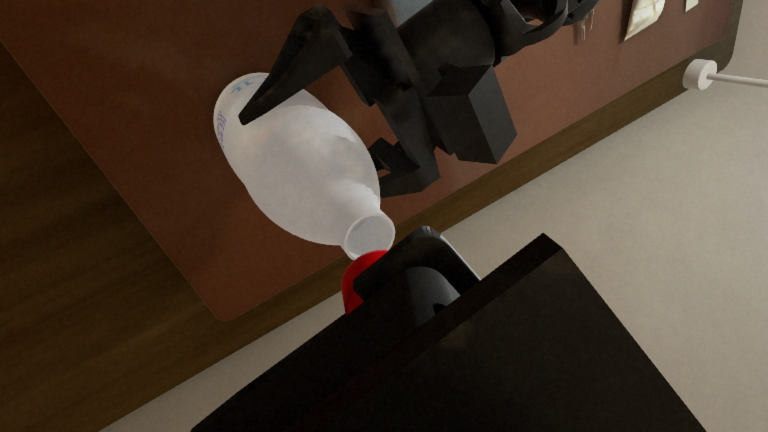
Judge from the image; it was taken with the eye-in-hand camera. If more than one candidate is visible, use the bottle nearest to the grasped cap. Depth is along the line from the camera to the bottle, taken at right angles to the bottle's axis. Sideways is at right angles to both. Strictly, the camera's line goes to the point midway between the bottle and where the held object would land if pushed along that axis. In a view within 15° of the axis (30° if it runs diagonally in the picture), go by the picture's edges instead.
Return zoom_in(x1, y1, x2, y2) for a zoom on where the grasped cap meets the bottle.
zoom_in(310, 160, 460, 310)
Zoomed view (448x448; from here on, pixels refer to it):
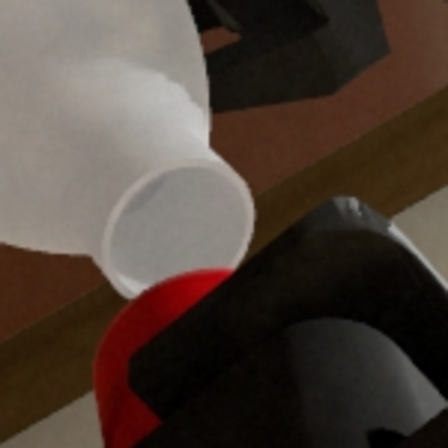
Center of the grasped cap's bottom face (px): (208, 365)
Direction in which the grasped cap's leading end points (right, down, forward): [-0.17, -0.44, 0.88]
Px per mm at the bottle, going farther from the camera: 5.3
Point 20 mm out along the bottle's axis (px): (243, 303)
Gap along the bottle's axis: 21.0 mm
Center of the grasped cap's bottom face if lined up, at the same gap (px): (246, 307)
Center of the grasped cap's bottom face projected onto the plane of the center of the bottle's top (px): (146, 289)
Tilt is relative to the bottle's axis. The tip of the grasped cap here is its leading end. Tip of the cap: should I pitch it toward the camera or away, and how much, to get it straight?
Toward, 10°
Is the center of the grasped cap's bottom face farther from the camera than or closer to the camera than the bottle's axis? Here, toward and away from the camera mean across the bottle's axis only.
Farther
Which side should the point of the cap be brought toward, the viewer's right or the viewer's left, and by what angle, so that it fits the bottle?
The viewer's left, 13°
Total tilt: 17°
